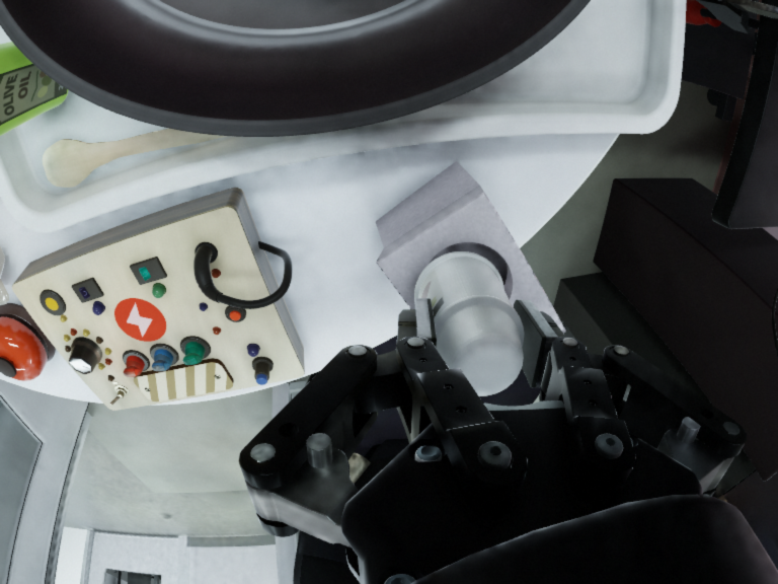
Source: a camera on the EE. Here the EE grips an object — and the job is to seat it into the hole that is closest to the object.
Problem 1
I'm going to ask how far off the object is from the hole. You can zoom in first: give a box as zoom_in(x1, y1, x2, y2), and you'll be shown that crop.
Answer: zoom_in(370, 230, 560, 420)
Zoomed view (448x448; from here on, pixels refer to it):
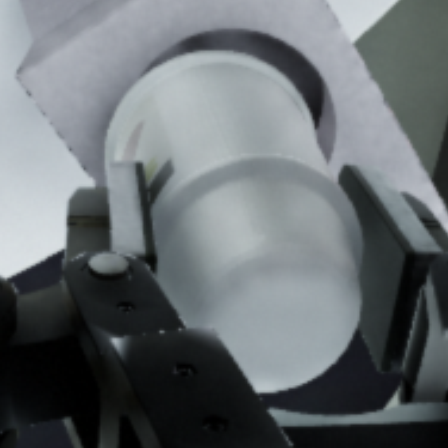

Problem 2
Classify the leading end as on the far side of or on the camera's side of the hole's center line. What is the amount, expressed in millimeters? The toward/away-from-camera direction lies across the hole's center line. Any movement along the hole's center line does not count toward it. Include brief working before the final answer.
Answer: Leading end at (211, 153), hole at (230, 132)
Gap along the axis ≈ 6.2 mm
Pushed straight in, it lands at (210, 142)
Its miss has a component of 7.5 px away from the camera
Scale that way ≈ 4.17 px/mm
Offset = 7.5 / 4.17 = 1.8 mm
Answer: far side, 1.8 mm

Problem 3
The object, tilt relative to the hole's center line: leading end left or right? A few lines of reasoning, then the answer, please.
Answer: Leading end at (211, 153)
50 mm back along its center line: (253, 262)
If it were straight, that would be at (217, 269)
The difference has a component of 36.4 px right
At about 5.88 px/mm, that's 36.4 / 5.88 = 6.2 mm
Its rear end leans asin(6.2 / 50) = 7° that way, so its leading end points left
Answer: left

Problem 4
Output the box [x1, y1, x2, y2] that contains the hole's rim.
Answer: [124, 28, 336, 228]

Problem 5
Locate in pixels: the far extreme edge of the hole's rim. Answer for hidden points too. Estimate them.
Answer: (238, 228)

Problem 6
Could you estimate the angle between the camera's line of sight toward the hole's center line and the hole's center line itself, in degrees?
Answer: 22°

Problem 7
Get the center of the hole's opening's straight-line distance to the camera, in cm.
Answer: 20.9 cm

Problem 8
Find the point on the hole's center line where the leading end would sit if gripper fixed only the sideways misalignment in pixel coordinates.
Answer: (231, 143)
